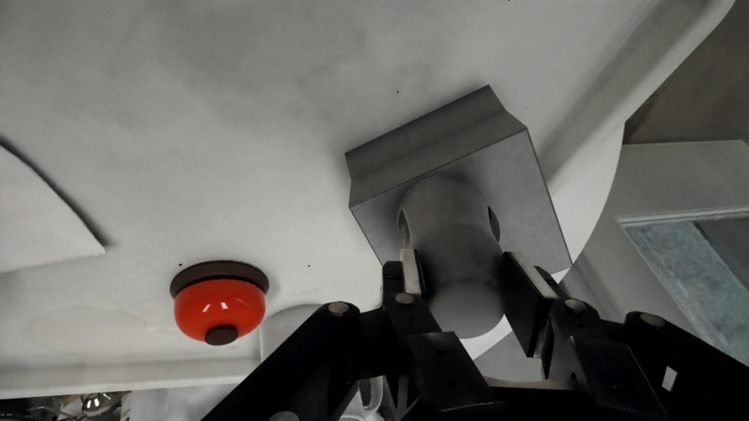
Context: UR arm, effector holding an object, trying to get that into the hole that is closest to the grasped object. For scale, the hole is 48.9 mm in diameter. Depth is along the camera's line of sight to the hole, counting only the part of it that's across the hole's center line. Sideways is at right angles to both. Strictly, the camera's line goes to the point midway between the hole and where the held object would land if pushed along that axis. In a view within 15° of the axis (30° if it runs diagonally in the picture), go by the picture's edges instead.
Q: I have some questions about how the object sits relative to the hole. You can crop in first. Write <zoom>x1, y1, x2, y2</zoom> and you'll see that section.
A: <zoom>350, 90, 620, 360</zoom>
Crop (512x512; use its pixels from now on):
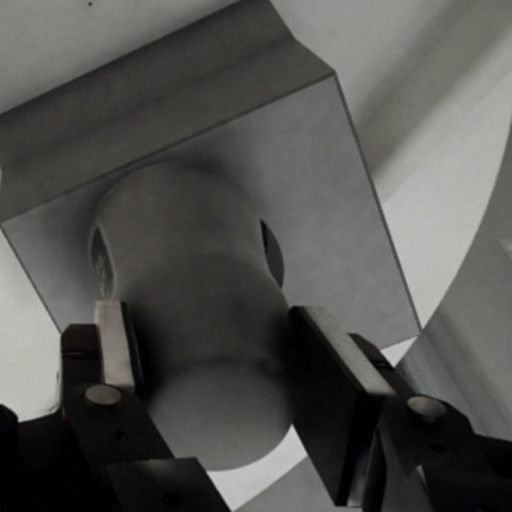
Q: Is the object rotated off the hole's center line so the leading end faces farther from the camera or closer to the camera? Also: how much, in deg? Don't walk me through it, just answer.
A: closer, 1°
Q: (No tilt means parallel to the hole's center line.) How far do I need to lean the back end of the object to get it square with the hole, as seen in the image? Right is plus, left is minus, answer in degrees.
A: 2°
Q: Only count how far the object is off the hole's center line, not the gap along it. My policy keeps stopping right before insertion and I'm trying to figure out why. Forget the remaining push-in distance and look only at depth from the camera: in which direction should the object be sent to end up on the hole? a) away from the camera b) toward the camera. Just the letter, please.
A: a
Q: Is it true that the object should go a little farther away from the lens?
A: Yes
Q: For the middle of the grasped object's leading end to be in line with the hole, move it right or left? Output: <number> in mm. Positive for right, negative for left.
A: +1
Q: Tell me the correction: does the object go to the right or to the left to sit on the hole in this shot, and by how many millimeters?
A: To the right, 1 millimeter
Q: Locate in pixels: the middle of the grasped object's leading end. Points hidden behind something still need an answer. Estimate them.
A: (173, 241)
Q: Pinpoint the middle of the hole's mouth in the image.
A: (191, 280)
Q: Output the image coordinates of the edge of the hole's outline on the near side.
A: (165, 202)
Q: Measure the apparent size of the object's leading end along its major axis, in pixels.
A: 175 px
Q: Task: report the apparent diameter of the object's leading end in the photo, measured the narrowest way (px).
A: 151 px
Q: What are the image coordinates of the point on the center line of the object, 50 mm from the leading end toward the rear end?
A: (203, 355)
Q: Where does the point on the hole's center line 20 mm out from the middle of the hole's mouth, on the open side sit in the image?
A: (205, 321)
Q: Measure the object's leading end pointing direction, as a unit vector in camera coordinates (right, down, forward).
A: [0.02, -0.45, 0.89]
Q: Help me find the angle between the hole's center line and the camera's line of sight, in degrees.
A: 31°
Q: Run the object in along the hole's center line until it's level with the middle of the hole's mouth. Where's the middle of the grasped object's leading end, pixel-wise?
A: (173, 240)
